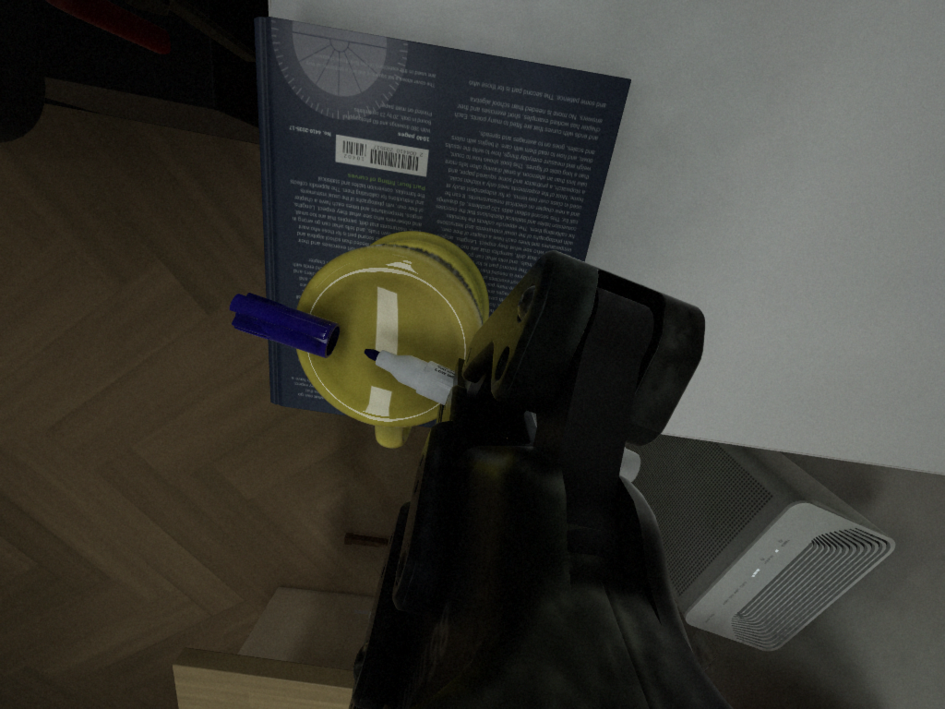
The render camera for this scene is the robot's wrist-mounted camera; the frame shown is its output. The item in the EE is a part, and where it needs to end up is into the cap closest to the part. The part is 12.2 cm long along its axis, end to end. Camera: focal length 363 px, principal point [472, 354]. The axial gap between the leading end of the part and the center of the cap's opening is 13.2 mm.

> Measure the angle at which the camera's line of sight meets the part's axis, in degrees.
70
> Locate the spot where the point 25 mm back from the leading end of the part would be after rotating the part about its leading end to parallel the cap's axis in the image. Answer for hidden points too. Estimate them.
[419, 369]
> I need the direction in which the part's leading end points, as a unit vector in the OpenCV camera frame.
[-0.92, -0.39, 0.08]
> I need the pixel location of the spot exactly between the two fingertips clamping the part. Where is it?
[471, 389]
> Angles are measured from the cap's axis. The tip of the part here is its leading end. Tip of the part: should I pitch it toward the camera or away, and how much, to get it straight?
Toward, 11°
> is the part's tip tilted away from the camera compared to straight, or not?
yes
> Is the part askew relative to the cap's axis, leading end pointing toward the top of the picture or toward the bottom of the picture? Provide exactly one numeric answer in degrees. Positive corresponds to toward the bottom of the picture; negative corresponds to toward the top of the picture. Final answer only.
-5
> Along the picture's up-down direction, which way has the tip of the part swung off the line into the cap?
Upward
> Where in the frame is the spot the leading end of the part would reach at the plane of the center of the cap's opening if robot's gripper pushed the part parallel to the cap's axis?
[334, 340]
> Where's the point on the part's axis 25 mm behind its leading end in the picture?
[416, 373]
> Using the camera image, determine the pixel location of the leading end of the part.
[364, 350]
